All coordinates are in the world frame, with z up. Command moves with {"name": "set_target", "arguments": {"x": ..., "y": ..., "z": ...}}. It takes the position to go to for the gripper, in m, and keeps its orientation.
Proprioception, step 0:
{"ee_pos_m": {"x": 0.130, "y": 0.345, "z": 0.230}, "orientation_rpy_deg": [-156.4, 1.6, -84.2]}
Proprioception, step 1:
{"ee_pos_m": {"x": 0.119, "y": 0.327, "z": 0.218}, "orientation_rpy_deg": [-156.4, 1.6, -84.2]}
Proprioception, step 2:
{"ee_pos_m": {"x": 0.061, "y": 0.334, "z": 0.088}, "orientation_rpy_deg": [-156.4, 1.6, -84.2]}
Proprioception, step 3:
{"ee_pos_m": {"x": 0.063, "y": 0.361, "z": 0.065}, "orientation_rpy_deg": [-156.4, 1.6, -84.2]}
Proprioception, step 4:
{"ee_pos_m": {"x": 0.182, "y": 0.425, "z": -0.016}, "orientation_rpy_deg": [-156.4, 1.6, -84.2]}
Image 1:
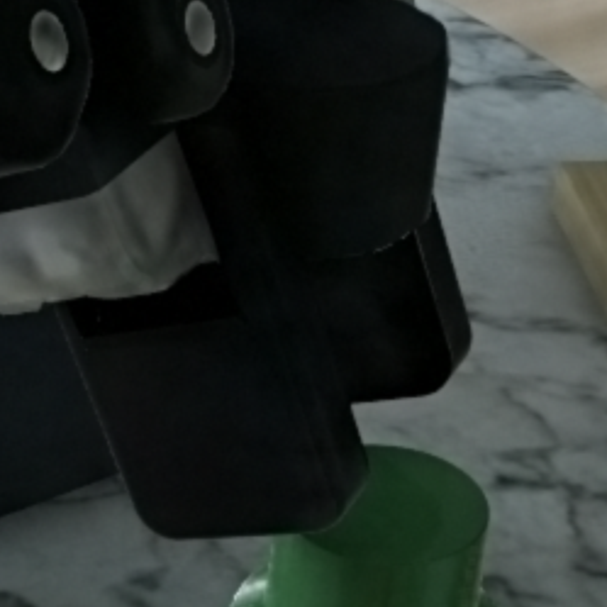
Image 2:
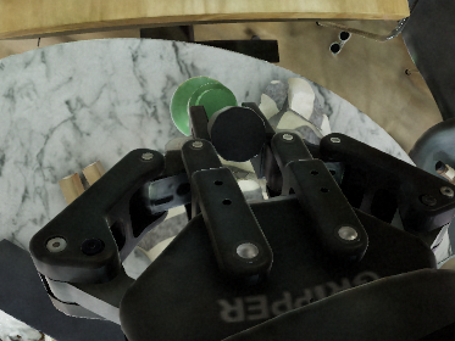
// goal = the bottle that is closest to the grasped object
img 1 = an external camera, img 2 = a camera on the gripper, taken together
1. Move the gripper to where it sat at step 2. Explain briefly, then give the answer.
Now at {"x": 0.182, "y": 0.425, "z": -0.016}
Move by {"x": -0.121, "y": -0.091, "z": 0.104}
x: 0.182 - 0.121 = 0.061
y: 0.425 - 0.091 = 0.334
z: -0.016 + 0.104 = 0.088
So: {"name": "set_target", "arguments": {"x": 0.061, "y": 0.334, "z": 0.088}}

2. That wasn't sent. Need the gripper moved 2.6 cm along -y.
{"name": "set_target", "arguments": {"x": 0.182, "y": 0.399, "z": -0.016}}
